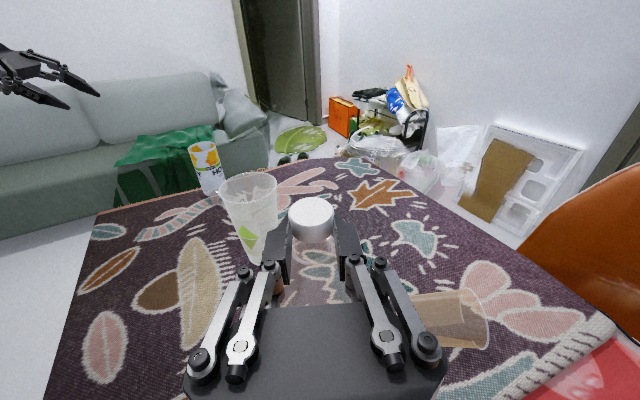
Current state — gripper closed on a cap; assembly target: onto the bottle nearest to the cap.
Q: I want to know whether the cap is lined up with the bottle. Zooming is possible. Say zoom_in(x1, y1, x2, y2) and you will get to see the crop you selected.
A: zoom_in(250, 160, 350, 260)
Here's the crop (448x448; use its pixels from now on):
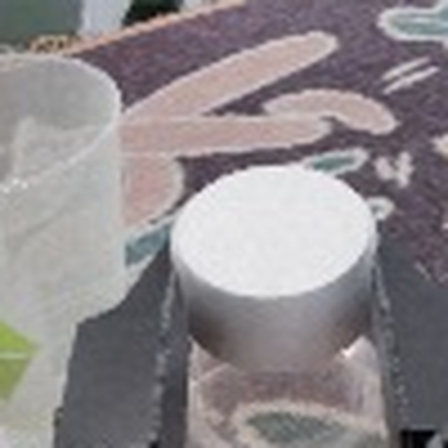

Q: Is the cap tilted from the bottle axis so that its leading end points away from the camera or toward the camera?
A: away

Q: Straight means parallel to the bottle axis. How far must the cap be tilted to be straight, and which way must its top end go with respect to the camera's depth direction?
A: 4 degrees, top end away from the camera
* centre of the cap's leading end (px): x=278, y=296
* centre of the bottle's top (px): x=282, y=379
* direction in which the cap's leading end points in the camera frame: [0.04, 0.76, 0.65]
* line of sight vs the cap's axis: 44 degrees
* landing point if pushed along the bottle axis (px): x=284, y=380
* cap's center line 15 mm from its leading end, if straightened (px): x=273, y=224
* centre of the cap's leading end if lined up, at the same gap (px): x=276, y=295
